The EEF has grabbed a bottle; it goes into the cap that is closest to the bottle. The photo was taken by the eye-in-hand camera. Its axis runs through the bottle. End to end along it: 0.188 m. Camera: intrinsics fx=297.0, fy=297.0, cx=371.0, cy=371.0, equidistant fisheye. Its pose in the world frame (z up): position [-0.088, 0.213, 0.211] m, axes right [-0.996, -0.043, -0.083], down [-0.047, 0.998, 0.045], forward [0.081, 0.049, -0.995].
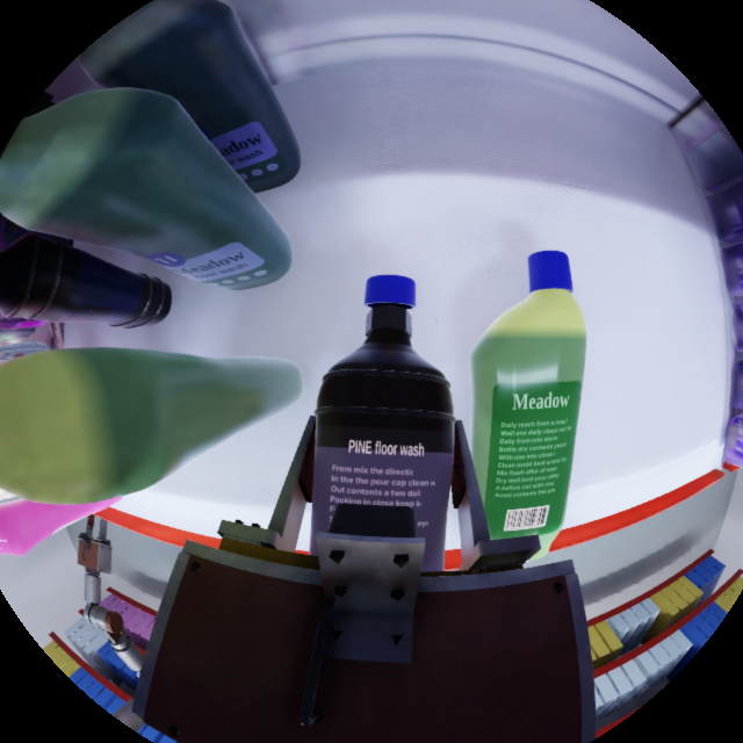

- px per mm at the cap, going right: 1.6
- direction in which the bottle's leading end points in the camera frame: [0.06, -0.95, 0.32]
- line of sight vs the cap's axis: 82°
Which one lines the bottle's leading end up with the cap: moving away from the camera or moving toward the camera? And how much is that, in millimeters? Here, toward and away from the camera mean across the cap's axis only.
Can't tell exactly from this view: probably between 2 mm away and 23 mm away. A closer look or another angle would help.
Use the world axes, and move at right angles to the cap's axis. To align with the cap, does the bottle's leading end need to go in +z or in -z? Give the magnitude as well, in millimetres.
Can't tell exactly from this view: somewhere between 12 mm -z and 9 mm +z. A closer look or another angle would help.
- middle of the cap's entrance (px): (389, 306)
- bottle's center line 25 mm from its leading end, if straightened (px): (387, 357)
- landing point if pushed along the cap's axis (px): (389, 305)
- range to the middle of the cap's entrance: 18.7 cm
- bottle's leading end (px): (389, 316)
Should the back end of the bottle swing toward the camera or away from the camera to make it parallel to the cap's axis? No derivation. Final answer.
away
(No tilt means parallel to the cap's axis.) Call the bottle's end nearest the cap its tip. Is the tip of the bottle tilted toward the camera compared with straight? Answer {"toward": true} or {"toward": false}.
{"toward": false}
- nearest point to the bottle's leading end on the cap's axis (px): (389, 316)
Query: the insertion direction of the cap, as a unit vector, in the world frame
[0.00, -1.00, 0.03]
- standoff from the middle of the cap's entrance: 7 mm
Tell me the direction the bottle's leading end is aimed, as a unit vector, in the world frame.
[0.01, -0.93, -0.36]
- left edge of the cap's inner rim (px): (367, 305)
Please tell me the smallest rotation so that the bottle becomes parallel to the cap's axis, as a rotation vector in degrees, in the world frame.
[-23, 0, -1]
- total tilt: 23°
